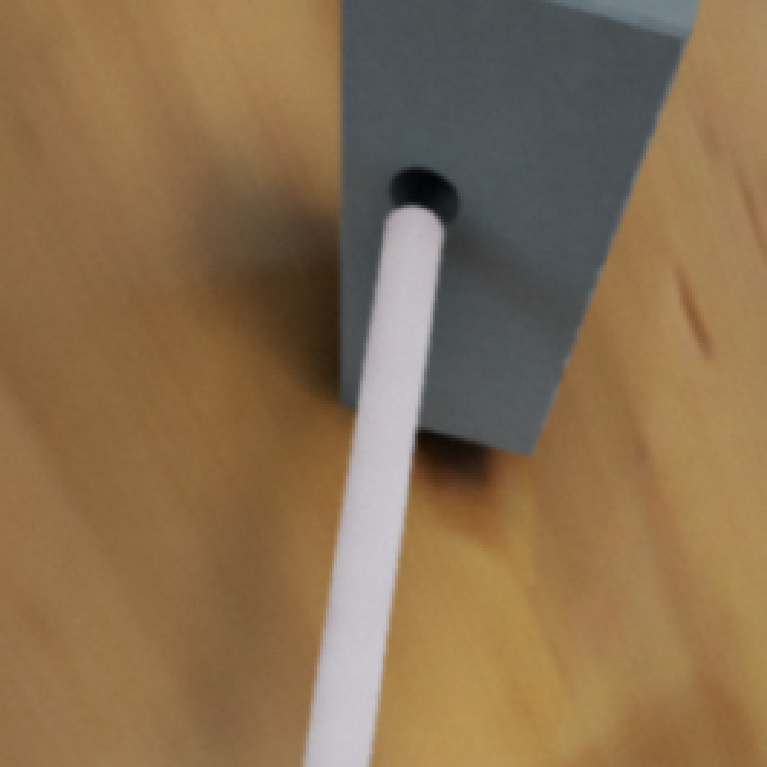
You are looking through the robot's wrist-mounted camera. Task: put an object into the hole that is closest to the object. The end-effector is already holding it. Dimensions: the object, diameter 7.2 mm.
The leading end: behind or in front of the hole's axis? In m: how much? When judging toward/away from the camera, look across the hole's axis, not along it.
0.0023 m behind
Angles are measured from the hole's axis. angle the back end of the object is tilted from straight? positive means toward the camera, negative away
+5°
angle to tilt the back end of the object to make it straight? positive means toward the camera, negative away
-5°
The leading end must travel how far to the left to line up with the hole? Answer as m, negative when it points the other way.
-0.0002
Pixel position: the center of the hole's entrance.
(424,197)
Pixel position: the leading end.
(415,227)
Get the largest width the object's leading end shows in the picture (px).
58
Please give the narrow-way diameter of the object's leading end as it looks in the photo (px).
45
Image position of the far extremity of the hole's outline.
(418,222)
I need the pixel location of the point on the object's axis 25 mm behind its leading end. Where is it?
(388,408)
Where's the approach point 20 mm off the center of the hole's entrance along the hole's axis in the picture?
(385,347)
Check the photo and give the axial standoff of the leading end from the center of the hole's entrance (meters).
0.0023
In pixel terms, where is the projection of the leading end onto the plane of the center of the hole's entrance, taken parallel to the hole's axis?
(419,210)
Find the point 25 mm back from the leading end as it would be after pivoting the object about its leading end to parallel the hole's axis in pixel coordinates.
(366,413)
